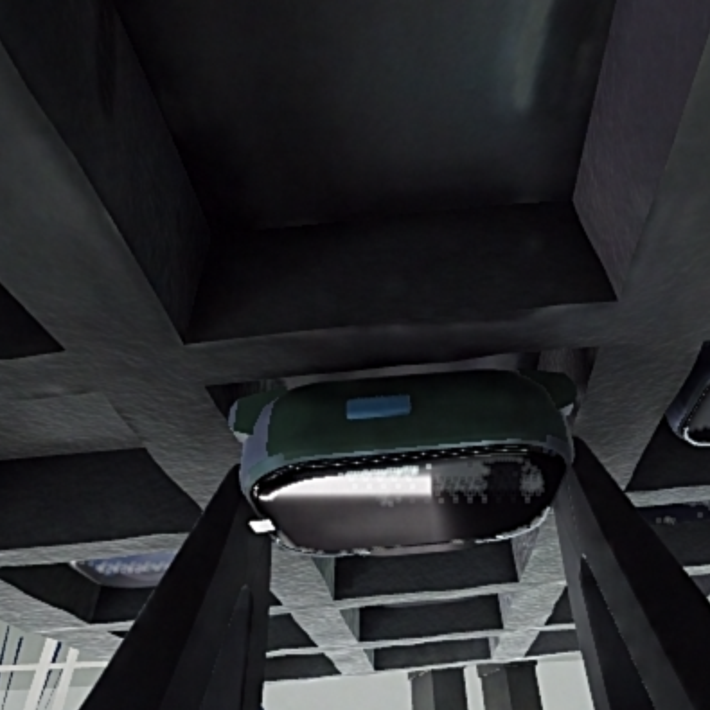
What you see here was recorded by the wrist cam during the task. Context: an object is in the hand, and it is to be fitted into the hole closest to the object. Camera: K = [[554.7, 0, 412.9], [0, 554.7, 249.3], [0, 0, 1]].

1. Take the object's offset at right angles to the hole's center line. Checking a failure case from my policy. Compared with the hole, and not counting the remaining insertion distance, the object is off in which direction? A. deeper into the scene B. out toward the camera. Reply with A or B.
B
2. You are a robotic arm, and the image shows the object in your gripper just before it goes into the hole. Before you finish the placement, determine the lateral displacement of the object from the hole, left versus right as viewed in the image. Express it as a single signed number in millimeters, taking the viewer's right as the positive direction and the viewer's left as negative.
-0.9 mm
